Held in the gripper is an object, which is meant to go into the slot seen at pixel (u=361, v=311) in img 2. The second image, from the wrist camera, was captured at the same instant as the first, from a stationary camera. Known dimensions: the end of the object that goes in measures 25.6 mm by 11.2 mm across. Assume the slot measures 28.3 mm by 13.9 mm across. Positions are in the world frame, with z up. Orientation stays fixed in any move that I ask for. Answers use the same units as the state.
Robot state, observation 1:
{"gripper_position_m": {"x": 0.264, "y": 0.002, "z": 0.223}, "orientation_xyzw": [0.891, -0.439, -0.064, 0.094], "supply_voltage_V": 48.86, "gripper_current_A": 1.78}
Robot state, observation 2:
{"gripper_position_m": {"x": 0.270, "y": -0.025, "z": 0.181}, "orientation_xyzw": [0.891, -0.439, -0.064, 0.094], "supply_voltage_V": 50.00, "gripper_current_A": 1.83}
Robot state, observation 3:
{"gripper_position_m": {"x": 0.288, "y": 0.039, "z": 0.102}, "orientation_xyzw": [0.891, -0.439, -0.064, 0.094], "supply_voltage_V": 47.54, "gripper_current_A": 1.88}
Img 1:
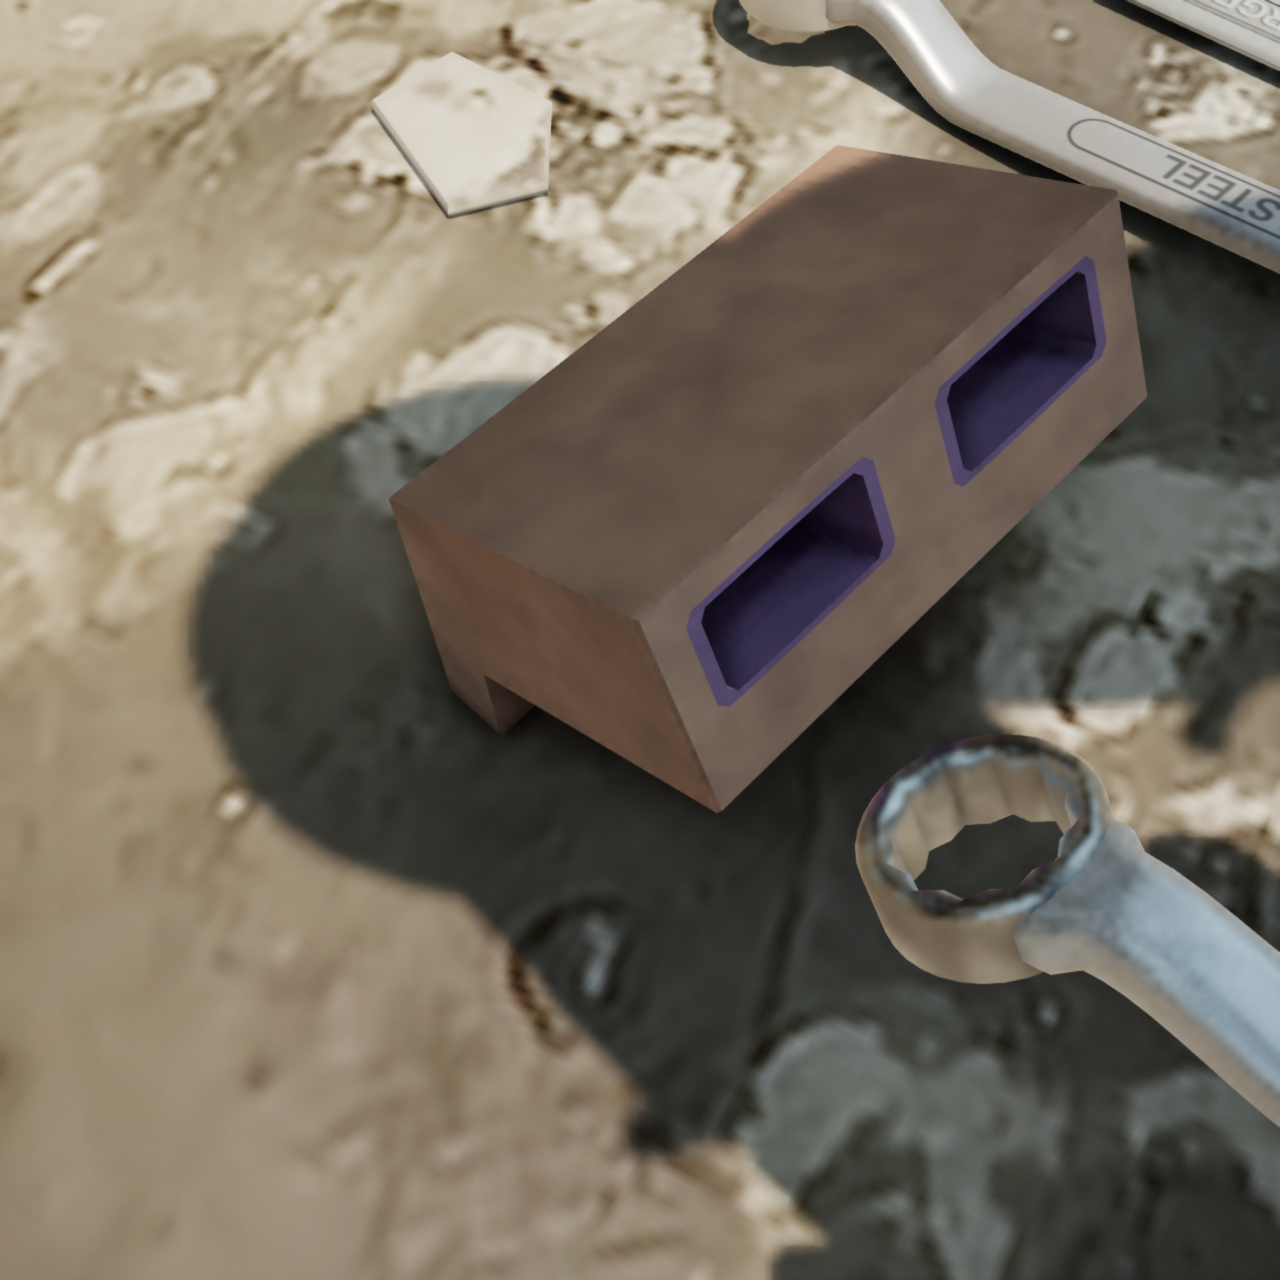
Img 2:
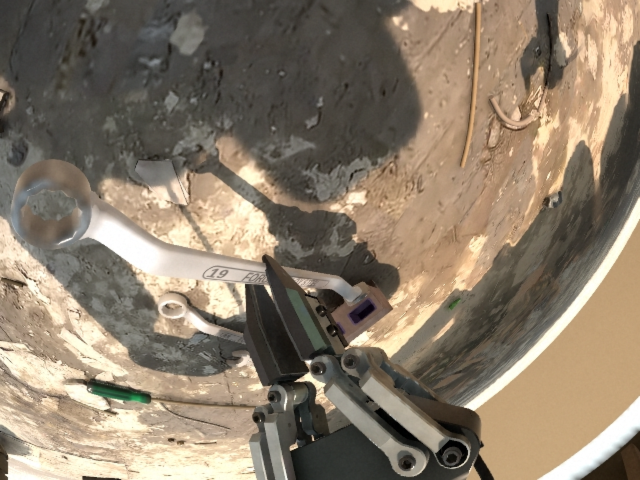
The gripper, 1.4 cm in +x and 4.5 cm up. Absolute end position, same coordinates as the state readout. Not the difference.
{"x": 0.302, "y": 0.039, "z": 0.147}
